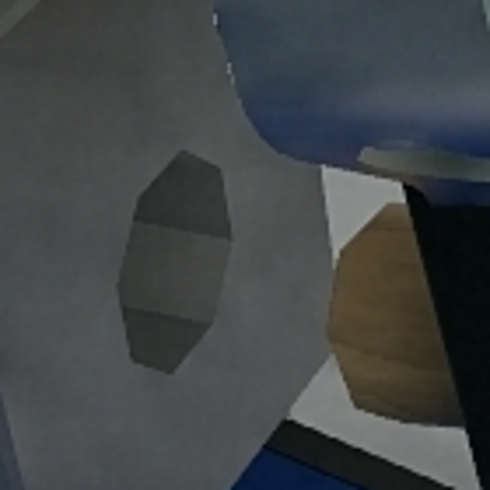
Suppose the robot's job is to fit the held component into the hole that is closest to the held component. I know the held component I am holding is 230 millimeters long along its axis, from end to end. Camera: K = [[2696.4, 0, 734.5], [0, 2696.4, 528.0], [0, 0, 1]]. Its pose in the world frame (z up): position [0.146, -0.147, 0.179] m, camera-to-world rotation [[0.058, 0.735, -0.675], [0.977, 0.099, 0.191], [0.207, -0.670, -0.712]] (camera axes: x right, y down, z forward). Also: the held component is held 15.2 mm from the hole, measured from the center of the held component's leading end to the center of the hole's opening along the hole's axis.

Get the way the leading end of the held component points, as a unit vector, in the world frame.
[-0.44, -0.77, -0.46]
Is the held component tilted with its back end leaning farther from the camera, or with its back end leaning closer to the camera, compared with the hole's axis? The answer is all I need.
closer
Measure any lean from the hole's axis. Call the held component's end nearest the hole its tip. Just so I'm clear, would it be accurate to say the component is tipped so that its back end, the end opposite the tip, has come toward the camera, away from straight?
Yes
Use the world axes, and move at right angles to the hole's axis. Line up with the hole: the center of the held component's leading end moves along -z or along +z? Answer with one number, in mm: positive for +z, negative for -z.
-1.7
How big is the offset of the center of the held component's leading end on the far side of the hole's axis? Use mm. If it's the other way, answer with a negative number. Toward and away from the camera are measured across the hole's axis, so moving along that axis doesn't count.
-3.1
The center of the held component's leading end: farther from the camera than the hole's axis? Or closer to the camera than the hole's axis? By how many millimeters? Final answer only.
3.1 mm closer
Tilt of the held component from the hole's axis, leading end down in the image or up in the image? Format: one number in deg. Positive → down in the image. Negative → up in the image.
6
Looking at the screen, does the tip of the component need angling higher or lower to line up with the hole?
Higher
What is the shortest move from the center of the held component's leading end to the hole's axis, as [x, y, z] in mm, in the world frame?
[-2.2, 1.4, -1.7]
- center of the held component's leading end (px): [385, 313]
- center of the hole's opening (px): [177, 263]
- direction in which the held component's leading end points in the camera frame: [-0.87, -0.09, 0.48]
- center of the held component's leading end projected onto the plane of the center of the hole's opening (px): [151, 264]
